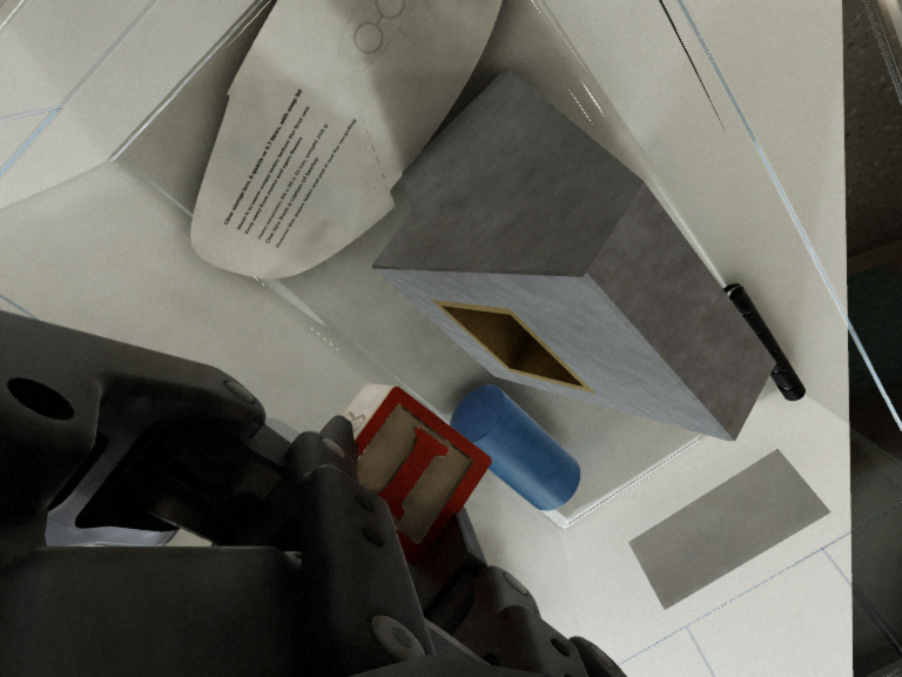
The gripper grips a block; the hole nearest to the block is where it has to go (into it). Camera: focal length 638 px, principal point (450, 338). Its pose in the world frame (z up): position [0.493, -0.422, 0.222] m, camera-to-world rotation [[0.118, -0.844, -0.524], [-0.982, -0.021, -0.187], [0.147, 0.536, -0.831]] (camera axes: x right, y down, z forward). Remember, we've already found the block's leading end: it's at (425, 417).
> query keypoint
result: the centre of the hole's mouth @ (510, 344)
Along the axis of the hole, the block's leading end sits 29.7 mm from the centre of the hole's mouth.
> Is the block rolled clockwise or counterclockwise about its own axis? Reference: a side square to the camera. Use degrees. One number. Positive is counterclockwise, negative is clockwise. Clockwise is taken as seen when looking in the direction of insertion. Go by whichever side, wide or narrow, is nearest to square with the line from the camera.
-17
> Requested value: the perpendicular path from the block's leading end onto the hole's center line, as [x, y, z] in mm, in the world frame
[-8.0, -7.2, -1.6]
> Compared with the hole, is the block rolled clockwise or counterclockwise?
Counterclockwise
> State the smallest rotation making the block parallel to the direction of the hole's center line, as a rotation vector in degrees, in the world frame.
[1, 0, 1]
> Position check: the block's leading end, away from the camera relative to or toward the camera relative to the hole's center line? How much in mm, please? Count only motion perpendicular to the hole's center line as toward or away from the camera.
Toward, 7.6 mm
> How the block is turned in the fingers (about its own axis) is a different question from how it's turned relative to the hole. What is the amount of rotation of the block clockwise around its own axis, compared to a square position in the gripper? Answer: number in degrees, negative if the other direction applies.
5
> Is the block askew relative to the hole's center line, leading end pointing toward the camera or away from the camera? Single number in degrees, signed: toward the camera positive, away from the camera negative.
-1
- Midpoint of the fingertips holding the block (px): (376, 492)
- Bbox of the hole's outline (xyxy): [440, 305, 584, 387]
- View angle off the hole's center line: 74°
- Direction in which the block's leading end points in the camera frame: [0.56, -0.79, 0.24]
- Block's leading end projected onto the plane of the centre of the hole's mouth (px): (489, 321)
